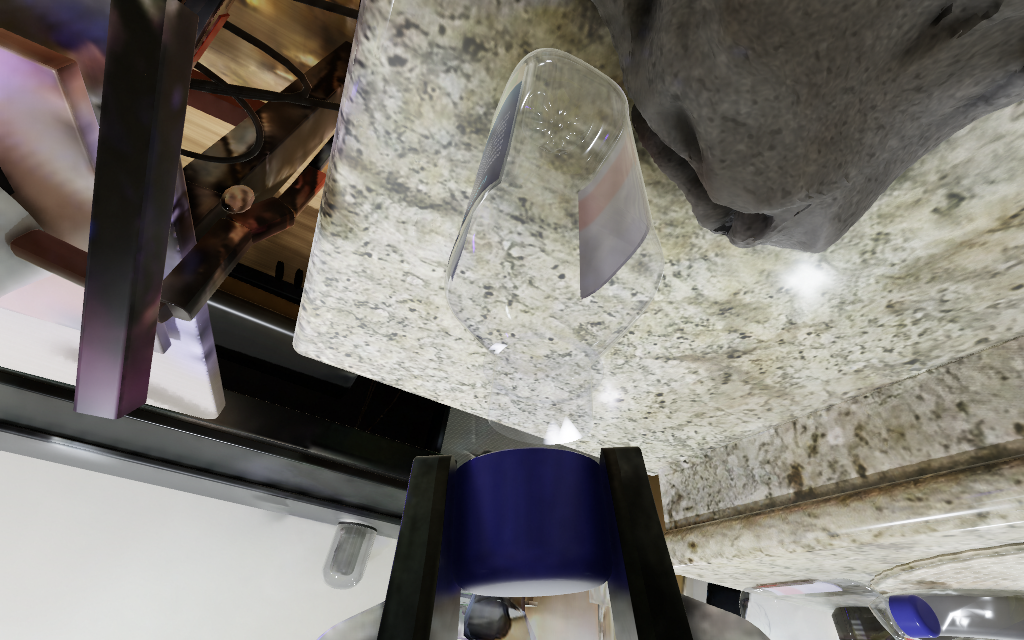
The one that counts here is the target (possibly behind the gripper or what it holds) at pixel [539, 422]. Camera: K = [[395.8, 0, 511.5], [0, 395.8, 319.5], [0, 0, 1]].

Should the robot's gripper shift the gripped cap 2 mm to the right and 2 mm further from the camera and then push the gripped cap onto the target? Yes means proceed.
No. Tilt the gripped cap's rear end 7.8° to the left, pivoting on its leading end. Then make that move, and guide it straight on.
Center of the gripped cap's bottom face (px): (527, 476)
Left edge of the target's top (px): (486, 417)
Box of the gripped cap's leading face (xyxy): [453, 446, 600, 498]
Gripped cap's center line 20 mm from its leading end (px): (533, 588)
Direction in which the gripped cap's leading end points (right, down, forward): [-0.03, -0.76, 0.65]
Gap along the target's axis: 14 mm
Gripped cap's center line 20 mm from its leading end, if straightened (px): (518, 588)
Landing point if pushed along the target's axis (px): (532, 416)
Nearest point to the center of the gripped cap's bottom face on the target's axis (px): (535, 480)
